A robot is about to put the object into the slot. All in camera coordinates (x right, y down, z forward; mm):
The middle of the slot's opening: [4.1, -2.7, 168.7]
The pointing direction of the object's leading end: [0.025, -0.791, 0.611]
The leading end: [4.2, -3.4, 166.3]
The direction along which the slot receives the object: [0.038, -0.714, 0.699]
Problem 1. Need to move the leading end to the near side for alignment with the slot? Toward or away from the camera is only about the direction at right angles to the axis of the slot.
No
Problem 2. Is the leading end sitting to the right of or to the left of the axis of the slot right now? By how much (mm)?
0.2 mm right
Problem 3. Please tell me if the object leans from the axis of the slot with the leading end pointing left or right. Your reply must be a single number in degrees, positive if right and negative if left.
-1
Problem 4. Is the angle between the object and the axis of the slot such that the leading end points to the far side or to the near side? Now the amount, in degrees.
7 degrees to the near side
